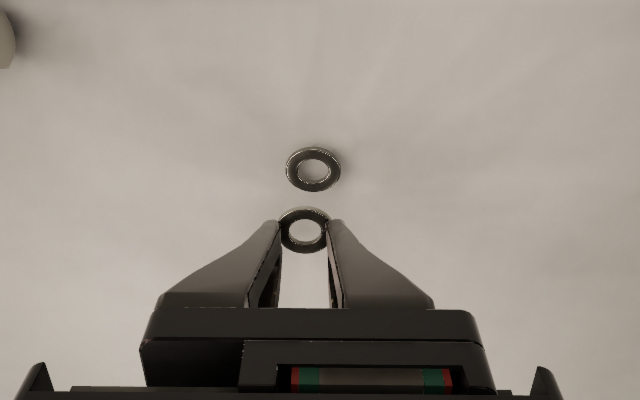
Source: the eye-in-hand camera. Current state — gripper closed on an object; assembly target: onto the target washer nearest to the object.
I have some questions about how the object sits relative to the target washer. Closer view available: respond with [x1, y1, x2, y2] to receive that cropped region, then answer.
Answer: [220, 120, 370, 270]
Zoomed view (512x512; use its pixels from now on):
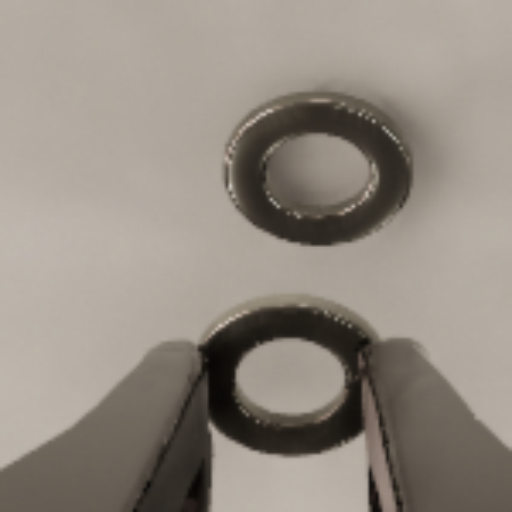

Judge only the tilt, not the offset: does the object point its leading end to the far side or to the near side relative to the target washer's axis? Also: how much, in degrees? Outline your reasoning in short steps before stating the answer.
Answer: If it were straight, the object would be seen about 45° from end-on
It's seen about 39° from end-on
Its back end leans 45 - 39 = 6° to the near side, so its leading end points to the far side
Final answer: 6° to the far side

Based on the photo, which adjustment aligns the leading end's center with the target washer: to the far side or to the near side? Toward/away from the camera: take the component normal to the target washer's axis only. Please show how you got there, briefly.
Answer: Leading end at (291, 371), target washer at (318, 177)
Gap along the axis ≈ 19.8 mm
Pushed straight on, it lands at (297, 238)
Its miss has a component of 61.8 px to the far side
Scale that way ≈ 7.29 px/mm
Offset = 61.8 / 7.29 = 8.5 mm
Final answer: near side

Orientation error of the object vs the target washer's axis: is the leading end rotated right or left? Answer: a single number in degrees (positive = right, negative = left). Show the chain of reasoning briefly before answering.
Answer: Leading end at (291, 371)
10 mm back along its center line: (288, 438)
If it were straight, that would be at (287, 446)
The difference has a component of 0.8 px right
At about 10.55 px/mm, that's 0.8 / 10.55 = 0.1 mm
Its back end leans asin(0.1 / 10) = 1° that way, so its leading end points left
Final answer: -1

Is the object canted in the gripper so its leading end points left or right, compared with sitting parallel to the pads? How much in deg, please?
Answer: Hard to tell from this view: somewhere between 26° left and 14° right. A closer look or another angle would help.
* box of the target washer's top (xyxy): [222, 102, 413, 248]
